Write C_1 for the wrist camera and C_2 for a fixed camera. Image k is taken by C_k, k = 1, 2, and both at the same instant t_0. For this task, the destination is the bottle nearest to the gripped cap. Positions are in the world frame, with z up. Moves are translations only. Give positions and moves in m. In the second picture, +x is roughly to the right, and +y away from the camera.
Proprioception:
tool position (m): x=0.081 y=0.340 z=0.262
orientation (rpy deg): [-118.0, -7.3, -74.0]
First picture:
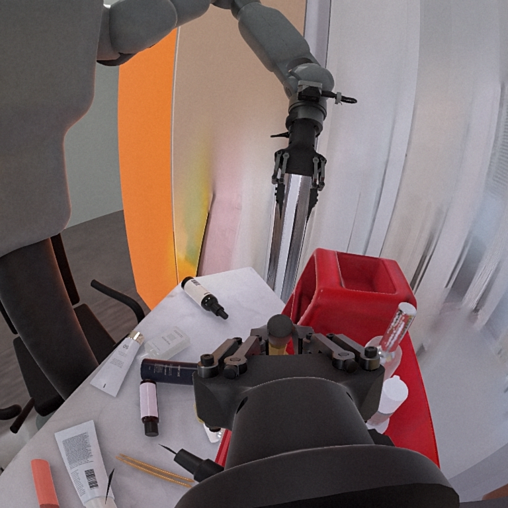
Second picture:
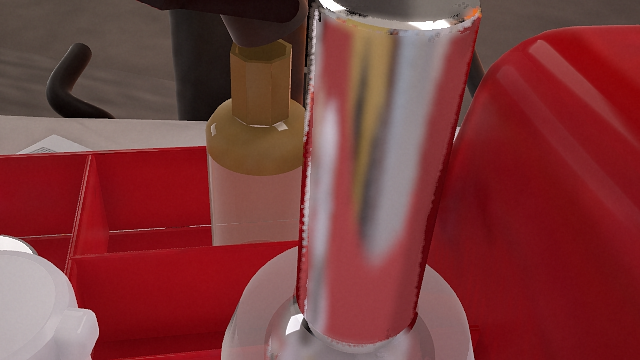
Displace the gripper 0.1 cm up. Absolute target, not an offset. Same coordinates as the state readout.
x=0.081 y=0.340 z=0.263
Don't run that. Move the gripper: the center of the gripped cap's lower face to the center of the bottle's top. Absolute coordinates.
x=0.078 y=0.340 z=0.255
